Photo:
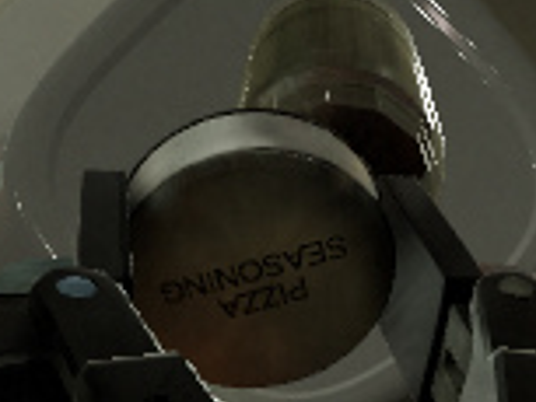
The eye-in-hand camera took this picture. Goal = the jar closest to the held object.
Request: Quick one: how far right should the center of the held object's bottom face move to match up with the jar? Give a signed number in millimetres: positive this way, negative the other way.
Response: 14.2
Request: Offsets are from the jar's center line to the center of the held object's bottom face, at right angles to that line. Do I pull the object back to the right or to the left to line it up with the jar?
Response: right
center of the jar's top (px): (335, 197)
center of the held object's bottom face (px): (249, 231)
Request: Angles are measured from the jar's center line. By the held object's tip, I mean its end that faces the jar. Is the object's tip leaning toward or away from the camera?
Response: It's leaning toward the camera.
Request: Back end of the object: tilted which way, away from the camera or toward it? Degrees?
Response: Away from the camera, 3°
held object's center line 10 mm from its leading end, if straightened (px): (244, 260)
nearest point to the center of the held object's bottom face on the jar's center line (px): (336, 231)
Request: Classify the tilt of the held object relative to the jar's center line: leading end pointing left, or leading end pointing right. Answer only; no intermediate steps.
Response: left
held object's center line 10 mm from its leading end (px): (254, 263)
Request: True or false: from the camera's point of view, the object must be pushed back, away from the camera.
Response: False
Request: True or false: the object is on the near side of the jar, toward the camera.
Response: False
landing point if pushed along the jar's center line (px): (255, 198)
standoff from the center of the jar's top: 13.5 mm
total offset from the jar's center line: 14.2 mm
